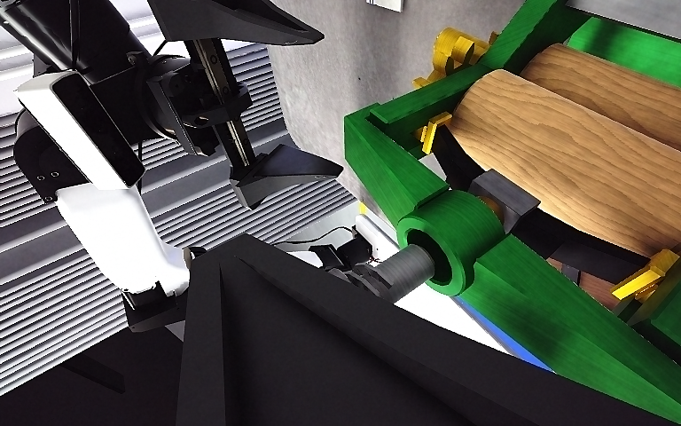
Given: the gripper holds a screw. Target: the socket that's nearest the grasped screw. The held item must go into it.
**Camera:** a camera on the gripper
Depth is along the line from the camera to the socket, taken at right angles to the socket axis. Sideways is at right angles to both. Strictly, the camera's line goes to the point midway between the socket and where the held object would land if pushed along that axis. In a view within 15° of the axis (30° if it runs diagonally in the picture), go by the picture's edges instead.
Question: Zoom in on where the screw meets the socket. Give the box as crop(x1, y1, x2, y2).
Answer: crop(380, 180, 510, 310)
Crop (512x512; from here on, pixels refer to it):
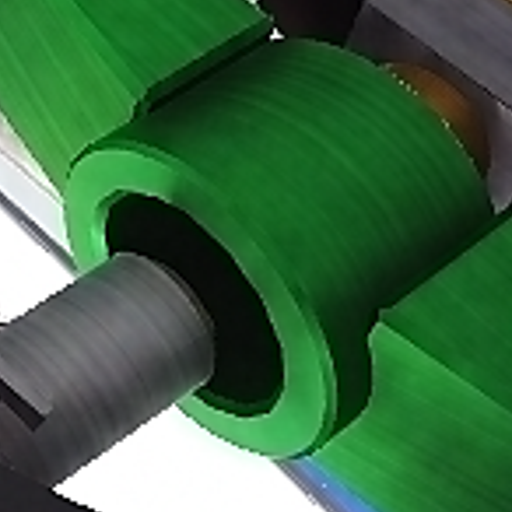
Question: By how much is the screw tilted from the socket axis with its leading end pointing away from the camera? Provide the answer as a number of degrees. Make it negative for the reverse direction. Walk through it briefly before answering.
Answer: If it were straight, the screw would be seen about 62° from end-on
It's seen about 63° from end-on
Its back end leans 63 - 62 = 1° away from the camera, so its leading end points towards the camera
Final answer: -1
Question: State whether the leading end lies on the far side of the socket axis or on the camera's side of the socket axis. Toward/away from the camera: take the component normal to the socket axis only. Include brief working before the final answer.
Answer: Leading end at (172, 308), socket at (180, 303)
Gap along the axis ≈ 2.5 mm
Pushed straight in, it lands at (194, 293)
Its miss has a component of 17.5 px towards the camera
Scale that way ≈ 6.05 px/mm
Offset = 17.5 / 6.05 = 2.9 mm
Final answer: Camera's side
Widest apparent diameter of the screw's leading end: 157 px
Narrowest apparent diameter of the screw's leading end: 69 px
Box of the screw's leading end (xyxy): [120, 242, 229, 374]
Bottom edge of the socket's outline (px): (259, 408)
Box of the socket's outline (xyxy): [96, 197, 278, 411]
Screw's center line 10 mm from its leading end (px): (75, 373)
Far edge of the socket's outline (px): (135, 334)
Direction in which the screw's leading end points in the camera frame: [0.83, -0.45, 0.32]
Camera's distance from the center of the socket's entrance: 10.4 cm
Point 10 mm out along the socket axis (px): (89, 366)
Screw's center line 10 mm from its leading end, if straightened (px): (77, 374)
